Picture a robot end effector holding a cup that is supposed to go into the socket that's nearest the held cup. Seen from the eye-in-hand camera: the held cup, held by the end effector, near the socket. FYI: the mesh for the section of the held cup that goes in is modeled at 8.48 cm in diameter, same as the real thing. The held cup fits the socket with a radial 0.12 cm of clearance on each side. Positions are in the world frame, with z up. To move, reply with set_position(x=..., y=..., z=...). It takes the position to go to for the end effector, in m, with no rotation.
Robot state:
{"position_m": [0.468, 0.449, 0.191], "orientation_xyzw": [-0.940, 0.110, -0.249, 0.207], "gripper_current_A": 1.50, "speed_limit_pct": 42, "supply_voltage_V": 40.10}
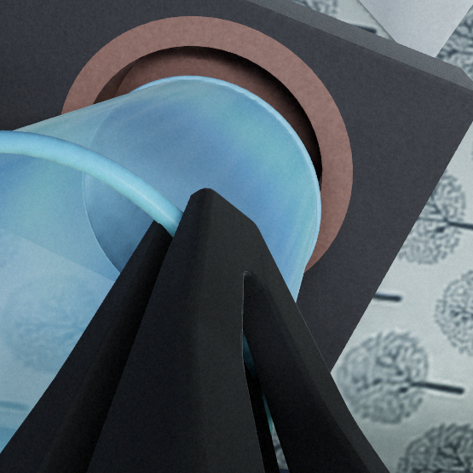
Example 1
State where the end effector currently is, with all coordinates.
[0.468, 0.449, 0.191]
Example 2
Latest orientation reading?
[-0.940, 0.110, -0.249, 0.207]
